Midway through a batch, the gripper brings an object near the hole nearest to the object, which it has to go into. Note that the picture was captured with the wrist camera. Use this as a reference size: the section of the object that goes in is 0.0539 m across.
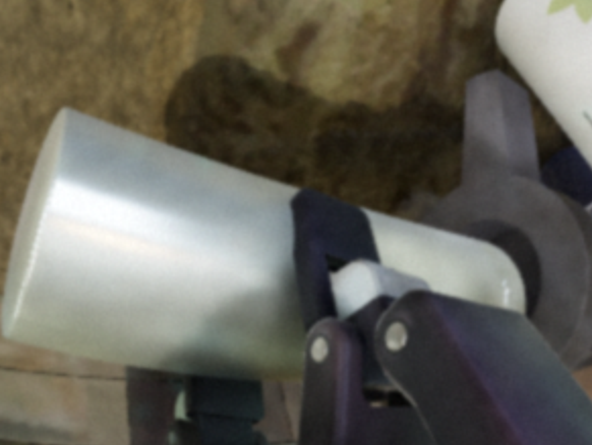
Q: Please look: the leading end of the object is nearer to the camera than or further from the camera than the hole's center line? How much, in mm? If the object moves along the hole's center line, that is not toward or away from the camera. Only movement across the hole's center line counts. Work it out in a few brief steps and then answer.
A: Leading end at (464, 309), hole at (482, 283)
Gap along the axis ≈ 16.2 mm
Pushed straight in, it lands at (487, 311)
Its miss has a component of 9.3 px nearer to the camera
Scale that way ≈ 2.03 px/mm
Offset = 9.3 / 2.03 = 4.6 mm
So: 4.6 mm nearer

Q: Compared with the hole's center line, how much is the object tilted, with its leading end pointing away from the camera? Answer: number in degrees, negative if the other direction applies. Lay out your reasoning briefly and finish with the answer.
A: Leading end at (464, 309)
50 mm back along its center line: (369, 299)
If it were straight, that would be at (371, 299)
The difference has a component of 2.2 px further from the camera
At about 2.26 px/mm, that's 2.2 / 2.26 = 1.0 mm
Its tail end leans asin(1.0 / 50) = 1° that way, so its leading end points nearer to the camera
So: -1

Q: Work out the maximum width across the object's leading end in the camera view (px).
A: 140

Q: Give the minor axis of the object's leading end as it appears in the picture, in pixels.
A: 113

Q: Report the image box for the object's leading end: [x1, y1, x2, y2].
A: [412, 240, 526, 378]

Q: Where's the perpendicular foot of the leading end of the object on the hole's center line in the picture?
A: (459, 280)
